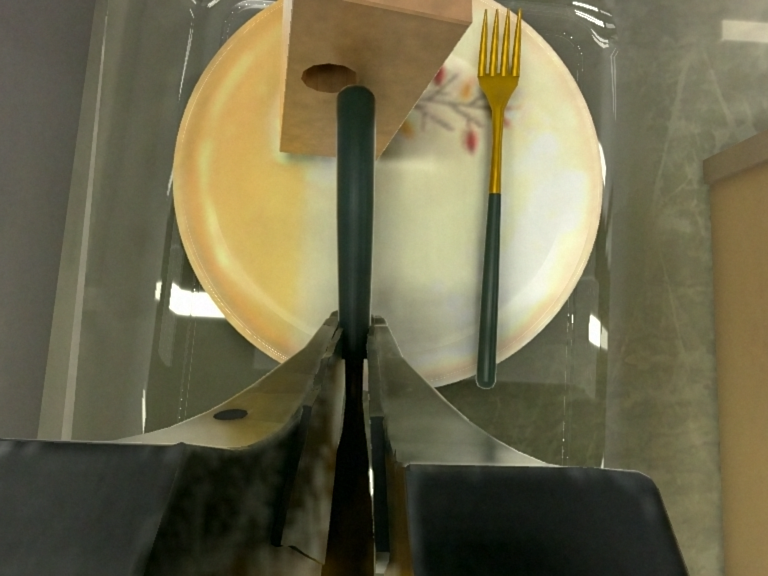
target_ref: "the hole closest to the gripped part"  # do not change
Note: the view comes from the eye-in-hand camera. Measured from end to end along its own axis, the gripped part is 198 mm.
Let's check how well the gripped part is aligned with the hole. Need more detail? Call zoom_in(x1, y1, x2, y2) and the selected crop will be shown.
zoom_in(270, 30, 480, 240)
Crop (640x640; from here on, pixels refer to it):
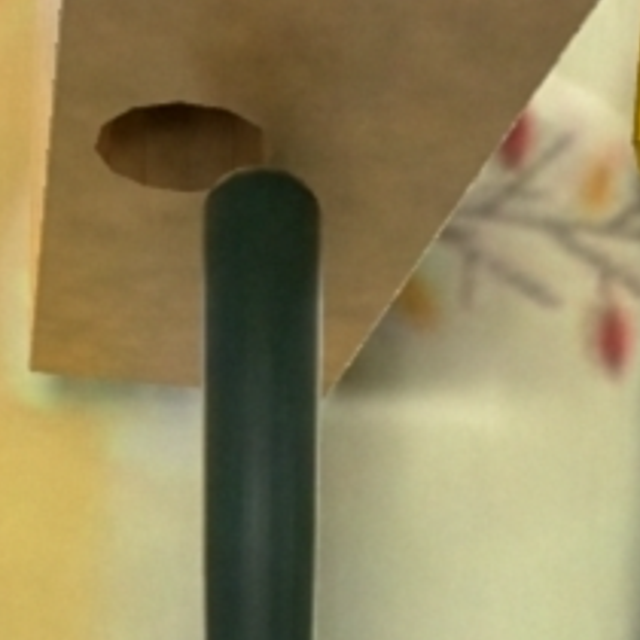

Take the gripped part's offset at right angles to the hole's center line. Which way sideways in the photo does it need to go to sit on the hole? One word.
left

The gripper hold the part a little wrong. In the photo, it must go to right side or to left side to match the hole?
Left side

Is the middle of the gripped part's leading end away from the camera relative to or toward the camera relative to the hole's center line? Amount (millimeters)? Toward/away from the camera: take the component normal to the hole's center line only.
1.7 mm away

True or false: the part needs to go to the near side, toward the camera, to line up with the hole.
True

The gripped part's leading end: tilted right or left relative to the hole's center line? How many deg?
1° right

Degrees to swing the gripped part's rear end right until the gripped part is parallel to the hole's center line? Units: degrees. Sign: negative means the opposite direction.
1

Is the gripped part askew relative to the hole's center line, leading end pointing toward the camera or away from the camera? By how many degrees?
3° away

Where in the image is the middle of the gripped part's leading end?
(262, 181)

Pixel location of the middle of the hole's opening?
(184, 149)

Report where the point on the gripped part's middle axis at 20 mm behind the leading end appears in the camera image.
(261, 352)

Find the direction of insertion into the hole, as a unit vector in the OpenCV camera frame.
[-0.01, -1.00, 0.08]

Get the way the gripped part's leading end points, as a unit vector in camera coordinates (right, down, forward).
[0.00, -0.99, 0.14]

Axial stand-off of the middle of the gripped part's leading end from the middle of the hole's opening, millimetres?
2.3 mm

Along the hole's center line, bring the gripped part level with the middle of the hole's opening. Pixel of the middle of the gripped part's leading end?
(262, 162)
